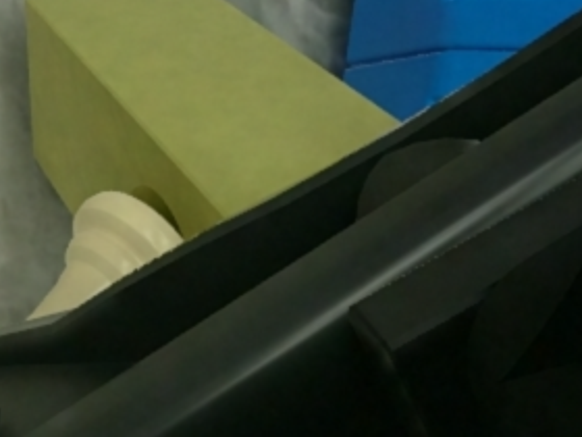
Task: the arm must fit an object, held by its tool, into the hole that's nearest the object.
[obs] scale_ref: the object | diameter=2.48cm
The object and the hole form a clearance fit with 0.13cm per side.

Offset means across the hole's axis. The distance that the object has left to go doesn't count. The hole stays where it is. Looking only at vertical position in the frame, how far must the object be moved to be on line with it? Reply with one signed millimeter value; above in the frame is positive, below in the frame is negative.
-1.9 mm
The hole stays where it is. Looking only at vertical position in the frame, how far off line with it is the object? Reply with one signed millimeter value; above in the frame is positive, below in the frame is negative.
+1.9 mm
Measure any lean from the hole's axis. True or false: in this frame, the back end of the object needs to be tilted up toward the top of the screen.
True
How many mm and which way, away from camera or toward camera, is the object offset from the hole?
12.1 mm toward the camera.
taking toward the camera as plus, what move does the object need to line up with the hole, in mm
-12.1 mm
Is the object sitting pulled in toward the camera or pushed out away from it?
Pulled in toward the camera, 12.1 mm.
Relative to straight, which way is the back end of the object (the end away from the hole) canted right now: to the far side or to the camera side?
Camera side
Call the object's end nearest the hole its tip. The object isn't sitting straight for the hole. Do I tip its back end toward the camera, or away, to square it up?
Away
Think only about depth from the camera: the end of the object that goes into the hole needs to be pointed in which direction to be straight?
Toward the camera
